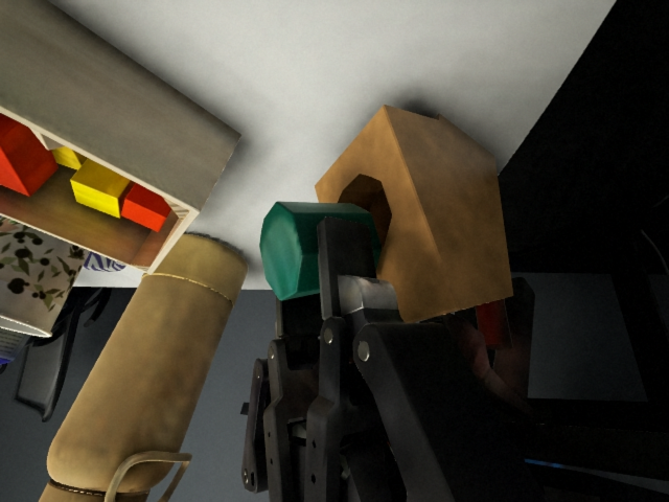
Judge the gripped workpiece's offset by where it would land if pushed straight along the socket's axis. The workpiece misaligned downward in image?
Yes
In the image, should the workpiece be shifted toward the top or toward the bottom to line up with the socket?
Toward the top
